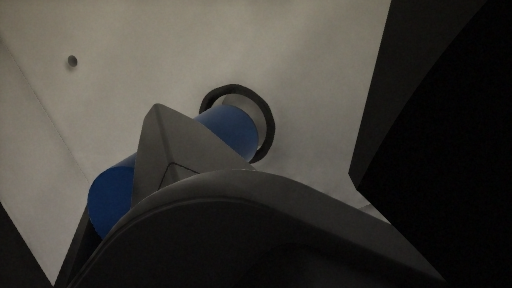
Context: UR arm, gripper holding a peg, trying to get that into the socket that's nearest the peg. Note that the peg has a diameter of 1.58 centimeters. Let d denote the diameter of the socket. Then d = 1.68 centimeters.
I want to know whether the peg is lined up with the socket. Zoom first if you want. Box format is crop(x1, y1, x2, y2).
crop(180, 30, 350, 200)
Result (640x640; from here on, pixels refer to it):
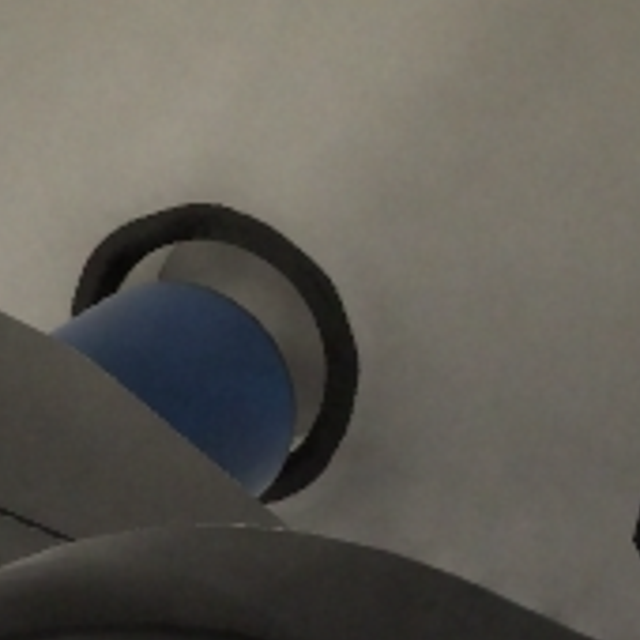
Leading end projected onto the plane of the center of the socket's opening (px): [259, 344]
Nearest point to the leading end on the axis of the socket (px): [130, 415]
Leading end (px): [179, 400]
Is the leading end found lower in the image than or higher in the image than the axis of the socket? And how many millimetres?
Higher, 1.5 mm
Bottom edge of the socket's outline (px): [214, 474]
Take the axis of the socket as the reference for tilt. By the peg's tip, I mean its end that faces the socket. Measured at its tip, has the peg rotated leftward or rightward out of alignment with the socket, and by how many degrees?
Leftward, 6°
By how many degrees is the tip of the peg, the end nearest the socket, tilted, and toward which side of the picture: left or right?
6° to the left
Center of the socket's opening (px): [212, 358]
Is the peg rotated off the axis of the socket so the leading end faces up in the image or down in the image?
Down
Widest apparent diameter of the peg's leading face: 249 px
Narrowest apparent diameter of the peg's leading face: 224 px
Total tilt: 6 degrees
